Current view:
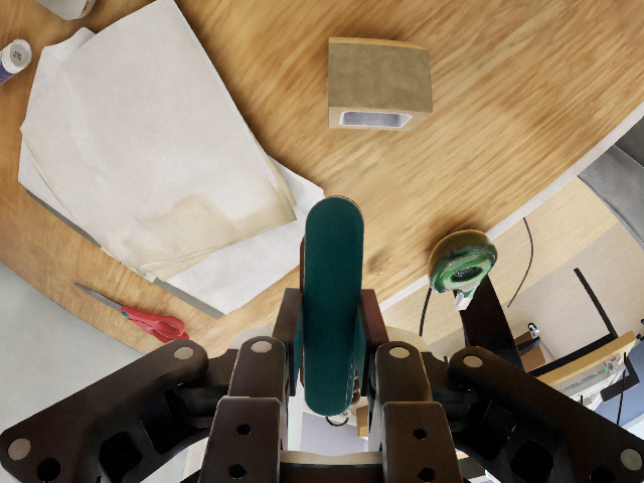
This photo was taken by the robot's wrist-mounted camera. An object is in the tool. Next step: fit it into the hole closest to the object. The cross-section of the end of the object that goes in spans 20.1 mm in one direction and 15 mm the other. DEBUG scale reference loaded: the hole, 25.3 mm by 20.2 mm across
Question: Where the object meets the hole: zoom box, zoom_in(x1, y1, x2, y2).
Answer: zoom_in(70, 0, 450, 380)
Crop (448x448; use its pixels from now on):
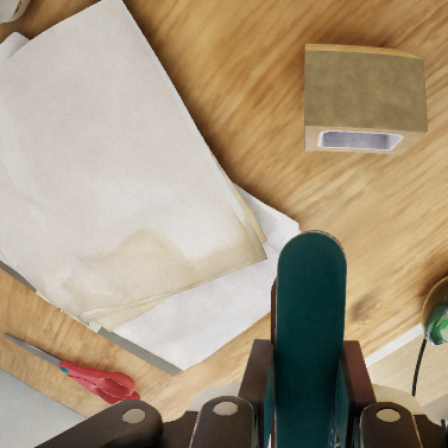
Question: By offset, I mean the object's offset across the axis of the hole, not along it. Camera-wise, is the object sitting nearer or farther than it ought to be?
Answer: nearer
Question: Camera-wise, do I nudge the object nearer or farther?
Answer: farther
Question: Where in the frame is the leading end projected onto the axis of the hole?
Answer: [358, 233]
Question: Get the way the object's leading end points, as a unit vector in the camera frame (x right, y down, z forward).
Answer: [0.01, -0.98, -0.19]
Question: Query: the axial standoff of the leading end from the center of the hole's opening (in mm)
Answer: 32 mm
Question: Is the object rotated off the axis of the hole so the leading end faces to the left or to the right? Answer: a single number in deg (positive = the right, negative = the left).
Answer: 0.4
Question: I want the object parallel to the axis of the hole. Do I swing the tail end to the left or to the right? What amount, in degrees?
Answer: Right, 0.4 degrees
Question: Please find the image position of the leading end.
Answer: [313, 230]
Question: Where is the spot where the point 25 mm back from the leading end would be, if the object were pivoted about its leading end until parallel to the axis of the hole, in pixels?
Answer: [312, 314]
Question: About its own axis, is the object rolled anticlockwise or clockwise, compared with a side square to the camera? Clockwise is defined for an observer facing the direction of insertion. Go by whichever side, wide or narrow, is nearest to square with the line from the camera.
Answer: Anticlockwise
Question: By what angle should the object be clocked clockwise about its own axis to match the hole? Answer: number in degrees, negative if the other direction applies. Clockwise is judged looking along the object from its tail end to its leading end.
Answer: 5.3
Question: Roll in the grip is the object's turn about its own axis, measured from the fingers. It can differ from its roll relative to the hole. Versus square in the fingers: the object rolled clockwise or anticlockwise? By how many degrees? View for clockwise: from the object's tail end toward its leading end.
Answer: Anticlockwise, 5.4 degrees
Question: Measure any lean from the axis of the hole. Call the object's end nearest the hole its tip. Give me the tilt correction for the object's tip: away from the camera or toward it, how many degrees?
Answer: Away from the camera, 4.2°
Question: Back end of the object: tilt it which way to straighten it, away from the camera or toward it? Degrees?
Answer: Toward the camera, 4.2°
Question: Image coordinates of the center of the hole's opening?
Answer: [358, 140]
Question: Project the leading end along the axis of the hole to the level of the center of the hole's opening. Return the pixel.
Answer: [315, 126]
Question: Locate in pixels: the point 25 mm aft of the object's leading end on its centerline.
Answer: [312, 313]
